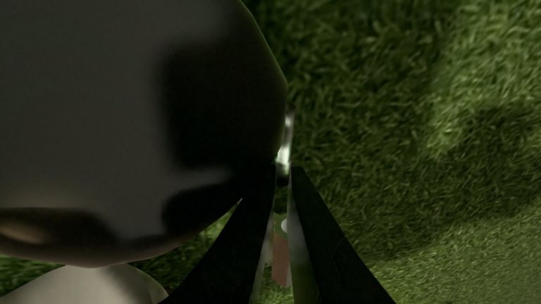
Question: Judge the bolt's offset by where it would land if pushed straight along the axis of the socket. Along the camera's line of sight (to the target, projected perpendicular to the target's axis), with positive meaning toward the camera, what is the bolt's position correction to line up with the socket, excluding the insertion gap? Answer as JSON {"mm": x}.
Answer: {"mm": -3}

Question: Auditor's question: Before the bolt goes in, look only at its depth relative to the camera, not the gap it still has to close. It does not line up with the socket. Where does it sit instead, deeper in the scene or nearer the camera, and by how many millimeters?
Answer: Nearer the camera, 3 mm

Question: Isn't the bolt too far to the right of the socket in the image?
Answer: No
